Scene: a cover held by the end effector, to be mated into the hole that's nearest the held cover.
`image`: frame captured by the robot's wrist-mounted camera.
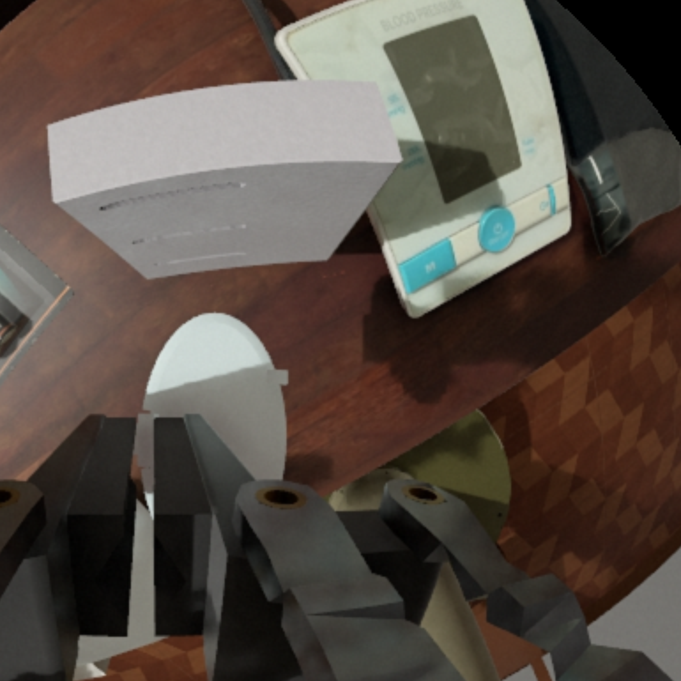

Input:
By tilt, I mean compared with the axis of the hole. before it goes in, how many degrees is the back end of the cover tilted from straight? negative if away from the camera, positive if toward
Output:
+8°

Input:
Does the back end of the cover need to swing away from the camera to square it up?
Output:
Yes

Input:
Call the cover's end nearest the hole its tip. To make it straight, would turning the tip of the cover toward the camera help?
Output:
Yes

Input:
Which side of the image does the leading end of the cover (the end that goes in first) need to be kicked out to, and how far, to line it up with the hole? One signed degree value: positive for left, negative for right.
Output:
7°

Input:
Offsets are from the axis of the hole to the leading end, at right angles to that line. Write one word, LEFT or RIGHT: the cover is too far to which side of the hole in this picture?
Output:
RIGHT
